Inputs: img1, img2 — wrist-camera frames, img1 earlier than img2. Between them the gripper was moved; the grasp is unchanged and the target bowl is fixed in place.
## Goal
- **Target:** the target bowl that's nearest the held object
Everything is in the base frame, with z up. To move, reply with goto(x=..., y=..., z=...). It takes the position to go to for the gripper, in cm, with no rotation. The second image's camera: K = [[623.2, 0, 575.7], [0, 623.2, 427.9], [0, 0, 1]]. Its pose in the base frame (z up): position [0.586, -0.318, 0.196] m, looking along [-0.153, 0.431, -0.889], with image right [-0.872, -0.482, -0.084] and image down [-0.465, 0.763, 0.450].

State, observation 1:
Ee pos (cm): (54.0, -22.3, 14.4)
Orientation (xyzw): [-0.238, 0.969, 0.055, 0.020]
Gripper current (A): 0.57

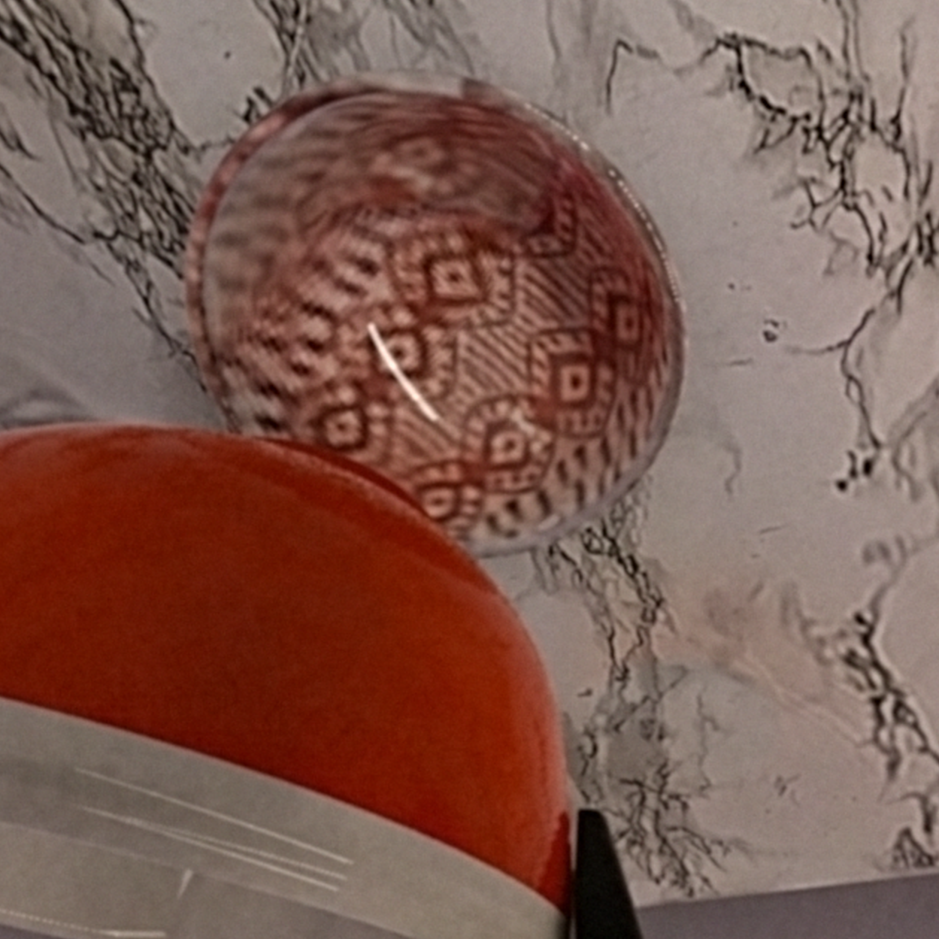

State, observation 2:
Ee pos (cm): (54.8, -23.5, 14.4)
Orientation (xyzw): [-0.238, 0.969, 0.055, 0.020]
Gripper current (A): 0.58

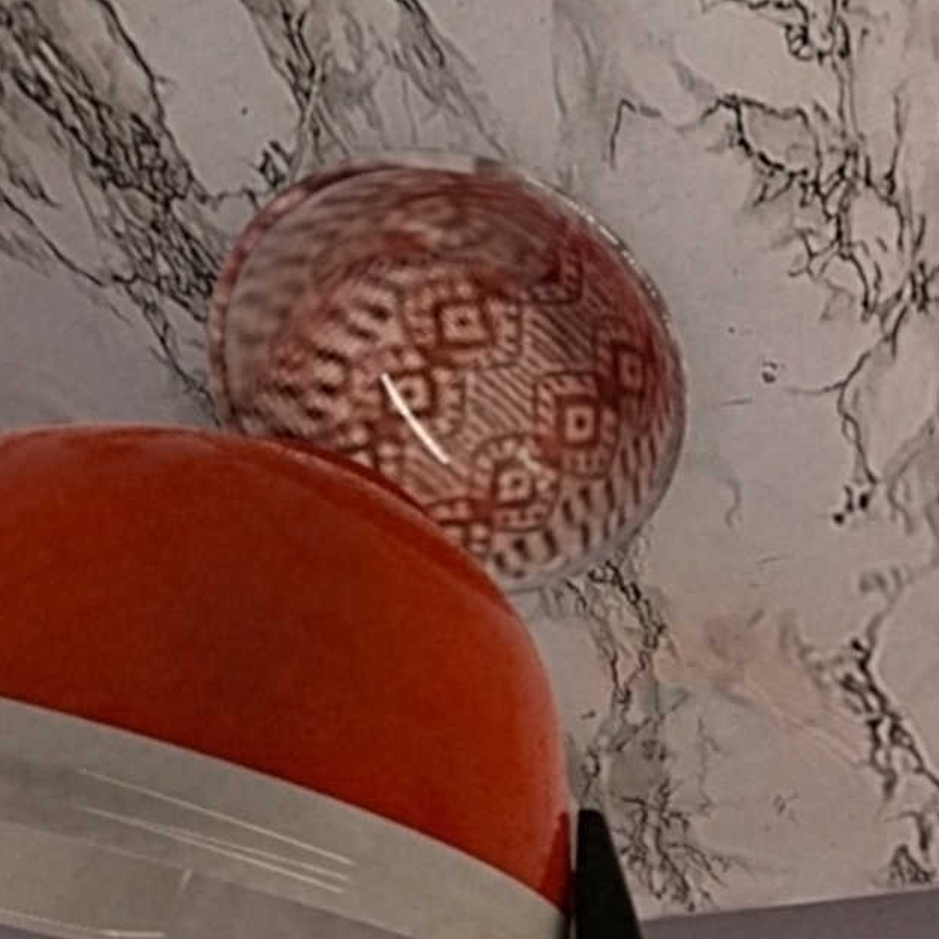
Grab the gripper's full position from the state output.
(54.8, -23.5, 14.4)
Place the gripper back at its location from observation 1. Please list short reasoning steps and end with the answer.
Now at (54.8, -23.5, 14.4)
Move by (-0.8, 1.2, 0.0)
x: 54.8 - 0.8 = 54.0
y: -23.5 + 1.2 = -22.3
z: 14.4 + 0.0 = 14.4
So: goto(x=54.0, y=-22.3, z=14.4)
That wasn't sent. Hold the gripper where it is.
goto(x=54.8, y=-23.5, z=14.4)
